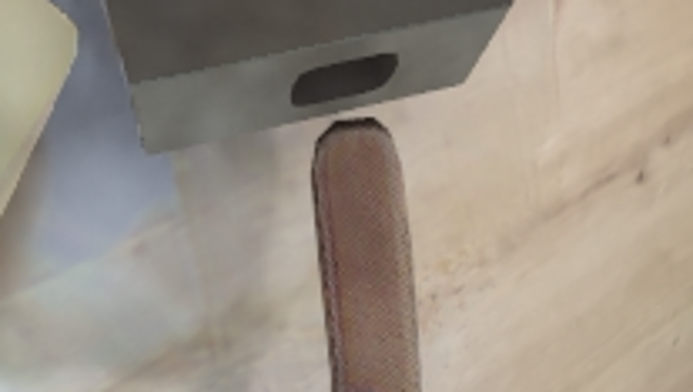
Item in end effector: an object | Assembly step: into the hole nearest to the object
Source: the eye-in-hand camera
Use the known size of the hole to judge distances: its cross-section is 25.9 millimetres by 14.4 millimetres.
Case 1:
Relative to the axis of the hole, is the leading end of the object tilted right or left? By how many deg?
right, 12.7°
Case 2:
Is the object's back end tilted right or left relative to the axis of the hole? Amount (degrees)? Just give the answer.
left, 12.7°
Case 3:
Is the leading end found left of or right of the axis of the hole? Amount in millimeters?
left, 0.9 mm
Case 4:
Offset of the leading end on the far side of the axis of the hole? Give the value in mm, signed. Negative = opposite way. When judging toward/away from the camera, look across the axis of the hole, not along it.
3.1
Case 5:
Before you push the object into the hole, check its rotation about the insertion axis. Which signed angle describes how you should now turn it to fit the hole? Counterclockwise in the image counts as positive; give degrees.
-9.1°
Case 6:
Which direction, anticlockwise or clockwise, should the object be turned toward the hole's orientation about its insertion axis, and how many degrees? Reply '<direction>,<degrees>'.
clockwise,9.1
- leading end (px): (353, 124)
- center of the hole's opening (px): (343, 80)
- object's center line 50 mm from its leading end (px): (366, 334)
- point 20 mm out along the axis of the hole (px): (368, 161)
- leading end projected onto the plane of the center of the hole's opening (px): (342, 88)
